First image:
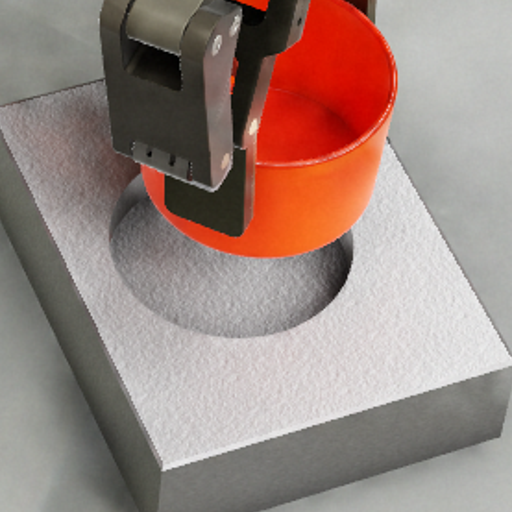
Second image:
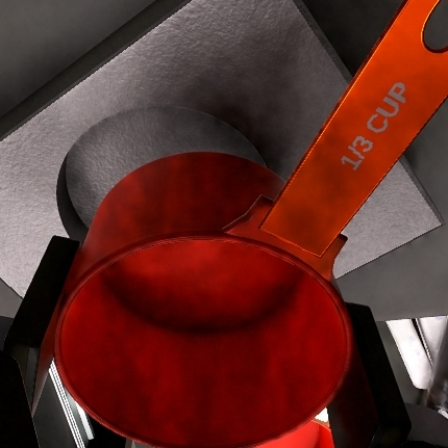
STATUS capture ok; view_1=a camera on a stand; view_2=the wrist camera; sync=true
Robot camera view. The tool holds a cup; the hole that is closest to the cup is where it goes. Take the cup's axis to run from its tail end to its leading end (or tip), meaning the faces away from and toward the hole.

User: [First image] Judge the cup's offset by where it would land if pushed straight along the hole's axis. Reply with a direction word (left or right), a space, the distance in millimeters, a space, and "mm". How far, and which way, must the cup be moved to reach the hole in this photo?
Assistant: left 4.6 mm

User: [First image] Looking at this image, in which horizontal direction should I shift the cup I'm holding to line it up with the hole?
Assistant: To the left.

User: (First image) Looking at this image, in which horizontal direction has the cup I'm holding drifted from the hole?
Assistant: To the right.

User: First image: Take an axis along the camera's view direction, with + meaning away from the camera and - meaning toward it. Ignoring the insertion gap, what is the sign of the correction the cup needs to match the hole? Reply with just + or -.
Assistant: -

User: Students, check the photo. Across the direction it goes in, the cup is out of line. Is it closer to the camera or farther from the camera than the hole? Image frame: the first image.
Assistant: Farther
